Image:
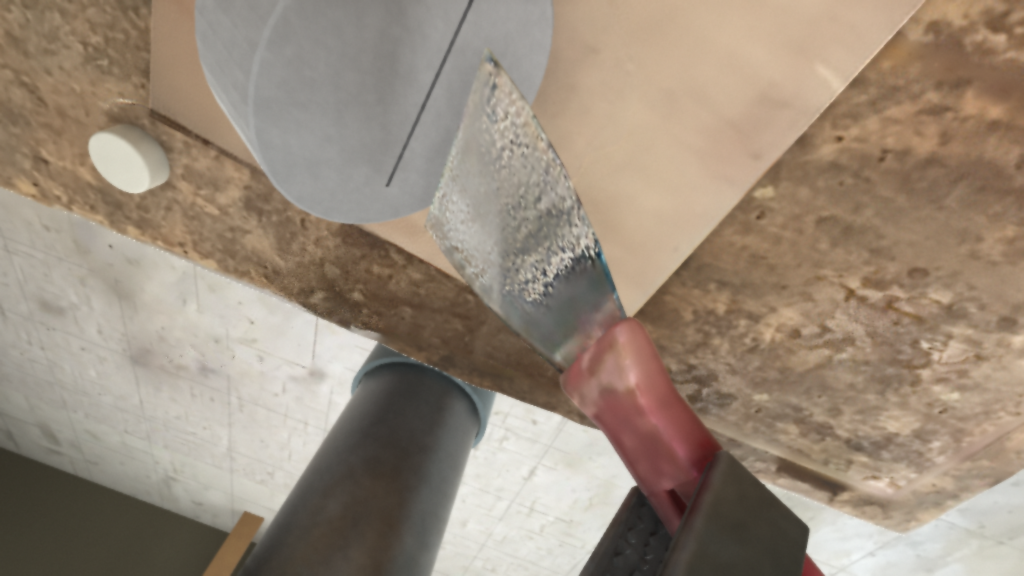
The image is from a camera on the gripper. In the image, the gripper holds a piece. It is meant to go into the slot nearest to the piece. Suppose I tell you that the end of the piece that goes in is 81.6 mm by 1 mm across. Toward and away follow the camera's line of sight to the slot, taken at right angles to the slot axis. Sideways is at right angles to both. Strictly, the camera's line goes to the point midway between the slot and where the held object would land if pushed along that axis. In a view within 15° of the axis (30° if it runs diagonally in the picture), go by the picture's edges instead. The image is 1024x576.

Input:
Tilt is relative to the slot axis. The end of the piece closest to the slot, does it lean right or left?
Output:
It leans right.
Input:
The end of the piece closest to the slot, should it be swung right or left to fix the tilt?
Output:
It should be swung left.
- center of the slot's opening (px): [425, 101]
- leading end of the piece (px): [450, 153]
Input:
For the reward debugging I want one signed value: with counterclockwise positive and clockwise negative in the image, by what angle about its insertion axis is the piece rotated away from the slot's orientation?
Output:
14°
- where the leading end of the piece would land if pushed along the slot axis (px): [413, 111]
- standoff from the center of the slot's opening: 25.0 mm
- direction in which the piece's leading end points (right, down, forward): [-0.54, -0.78, 0.32]
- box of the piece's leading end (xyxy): [425, 47, 486, 226]
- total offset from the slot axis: 5.9 mm
